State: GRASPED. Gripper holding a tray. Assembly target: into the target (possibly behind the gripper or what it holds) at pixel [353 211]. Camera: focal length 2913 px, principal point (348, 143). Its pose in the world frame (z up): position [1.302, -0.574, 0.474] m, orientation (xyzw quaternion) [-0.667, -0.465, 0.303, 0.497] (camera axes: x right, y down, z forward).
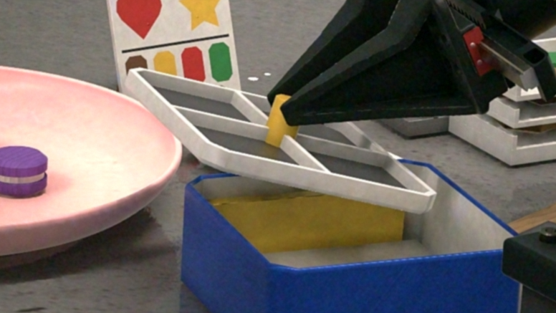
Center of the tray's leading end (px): (274, 149)
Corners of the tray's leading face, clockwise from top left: (118, 83), (335, 132), (436, 218), (206, 168)
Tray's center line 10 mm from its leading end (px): (282, 128)
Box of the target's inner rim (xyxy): [184, 158, 531, 270]
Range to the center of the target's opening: 124.5 cm
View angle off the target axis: 70°
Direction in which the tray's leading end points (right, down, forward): [-0.32, 0.92, 0.21]
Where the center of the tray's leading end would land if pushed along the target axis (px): (272, 196)
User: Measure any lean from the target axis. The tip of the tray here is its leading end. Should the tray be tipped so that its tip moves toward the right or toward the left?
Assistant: Its tip should move toward the right.
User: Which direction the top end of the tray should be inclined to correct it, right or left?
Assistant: It should be inclined to the left.
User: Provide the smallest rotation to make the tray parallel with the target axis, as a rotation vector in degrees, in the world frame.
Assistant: [17, -1, 0]
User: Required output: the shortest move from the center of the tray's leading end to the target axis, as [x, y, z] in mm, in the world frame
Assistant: [25.5, 27.5, 0.0]
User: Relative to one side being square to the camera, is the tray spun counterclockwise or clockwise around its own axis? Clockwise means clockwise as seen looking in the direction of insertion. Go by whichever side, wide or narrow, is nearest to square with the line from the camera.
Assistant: Counterclockwise
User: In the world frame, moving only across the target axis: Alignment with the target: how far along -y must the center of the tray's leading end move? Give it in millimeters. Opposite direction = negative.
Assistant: -27.5
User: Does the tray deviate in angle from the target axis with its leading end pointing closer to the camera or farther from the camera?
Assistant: Closer
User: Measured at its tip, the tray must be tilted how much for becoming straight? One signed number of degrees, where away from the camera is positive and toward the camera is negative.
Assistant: +6°
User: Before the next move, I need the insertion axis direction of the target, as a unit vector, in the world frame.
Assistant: [0.00, 0.00, -1.00]
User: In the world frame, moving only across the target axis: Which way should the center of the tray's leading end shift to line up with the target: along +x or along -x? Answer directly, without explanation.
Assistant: +x
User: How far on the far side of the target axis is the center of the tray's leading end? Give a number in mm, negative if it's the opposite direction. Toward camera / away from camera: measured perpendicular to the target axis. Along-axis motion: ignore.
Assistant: 12.7
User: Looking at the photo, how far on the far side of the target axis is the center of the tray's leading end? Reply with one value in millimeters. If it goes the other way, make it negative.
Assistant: 12.7
